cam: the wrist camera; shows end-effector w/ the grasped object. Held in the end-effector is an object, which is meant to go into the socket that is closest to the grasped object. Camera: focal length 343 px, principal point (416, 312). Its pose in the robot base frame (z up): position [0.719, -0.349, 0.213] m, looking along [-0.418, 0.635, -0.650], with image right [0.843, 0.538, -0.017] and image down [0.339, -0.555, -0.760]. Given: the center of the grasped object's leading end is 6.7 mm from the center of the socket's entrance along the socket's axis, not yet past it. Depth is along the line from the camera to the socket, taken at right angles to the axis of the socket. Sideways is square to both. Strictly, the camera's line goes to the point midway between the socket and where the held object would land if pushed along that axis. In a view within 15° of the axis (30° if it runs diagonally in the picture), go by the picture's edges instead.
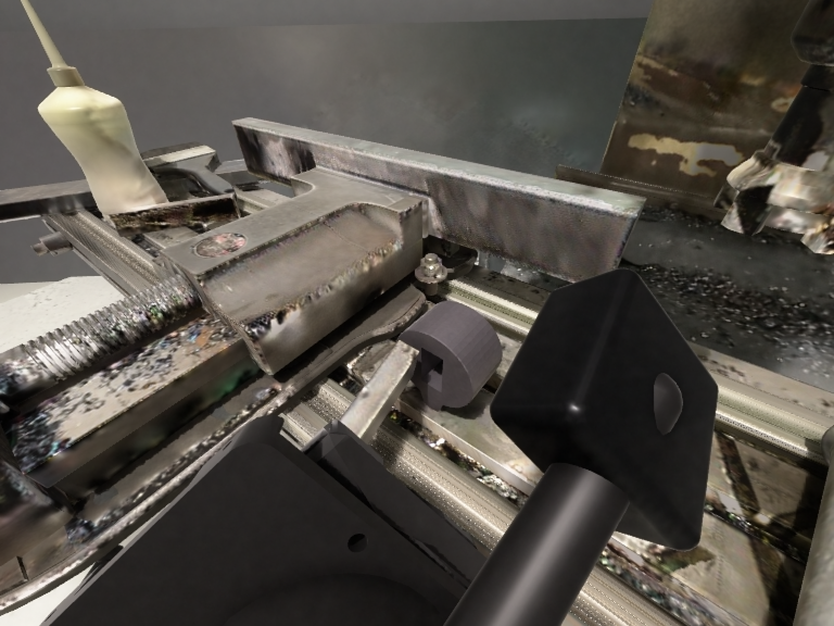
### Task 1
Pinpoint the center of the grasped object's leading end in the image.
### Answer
(406, 358)
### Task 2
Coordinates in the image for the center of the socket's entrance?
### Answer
(431, 370)
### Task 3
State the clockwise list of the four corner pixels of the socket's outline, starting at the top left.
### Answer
(421, 347), (443, 359), (441, 392), (421, 380)
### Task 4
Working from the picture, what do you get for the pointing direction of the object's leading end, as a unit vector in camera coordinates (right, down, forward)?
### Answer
[0.49, -0.64, 0.59]
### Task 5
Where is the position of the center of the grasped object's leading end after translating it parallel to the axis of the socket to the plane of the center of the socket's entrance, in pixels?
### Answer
(413, 352)
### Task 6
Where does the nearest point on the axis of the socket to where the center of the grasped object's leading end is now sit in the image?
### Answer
(425, 377)
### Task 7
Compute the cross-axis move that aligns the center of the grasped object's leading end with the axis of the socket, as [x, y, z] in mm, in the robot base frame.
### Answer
[14.8, -1.6, -7.5]
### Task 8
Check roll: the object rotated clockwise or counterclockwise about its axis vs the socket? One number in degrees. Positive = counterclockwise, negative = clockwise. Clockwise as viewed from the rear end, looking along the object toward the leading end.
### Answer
-13.8
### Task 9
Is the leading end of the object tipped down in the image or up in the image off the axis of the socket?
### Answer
up
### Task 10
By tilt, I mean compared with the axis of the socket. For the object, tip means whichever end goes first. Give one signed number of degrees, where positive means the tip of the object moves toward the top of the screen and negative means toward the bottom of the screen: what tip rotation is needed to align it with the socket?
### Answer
-10.7
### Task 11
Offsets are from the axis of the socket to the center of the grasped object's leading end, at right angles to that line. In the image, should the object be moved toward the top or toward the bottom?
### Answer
Bottom
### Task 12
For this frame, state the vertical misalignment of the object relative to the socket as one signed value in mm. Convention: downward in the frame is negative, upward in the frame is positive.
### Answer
+16.7 mm
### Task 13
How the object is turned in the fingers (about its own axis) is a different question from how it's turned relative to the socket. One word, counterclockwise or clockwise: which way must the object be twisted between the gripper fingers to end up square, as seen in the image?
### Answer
clockwise
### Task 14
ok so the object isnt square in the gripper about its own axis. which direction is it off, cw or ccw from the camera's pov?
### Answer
ccw
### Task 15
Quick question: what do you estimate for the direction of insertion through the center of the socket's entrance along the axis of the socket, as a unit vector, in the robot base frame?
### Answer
[0.11, 0.99, 0.00]
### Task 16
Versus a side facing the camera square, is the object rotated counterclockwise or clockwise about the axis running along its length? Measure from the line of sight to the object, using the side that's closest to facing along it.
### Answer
counterclockwise
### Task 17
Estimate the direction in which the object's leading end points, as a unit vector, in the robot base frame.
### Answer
[-0.05, 0.99, 0.10]
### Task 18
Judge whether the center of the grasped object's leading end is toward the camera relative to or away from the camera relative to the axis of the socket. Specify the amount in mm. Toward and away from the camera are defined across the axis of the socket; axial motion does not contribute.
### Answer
away, 0.6 mm
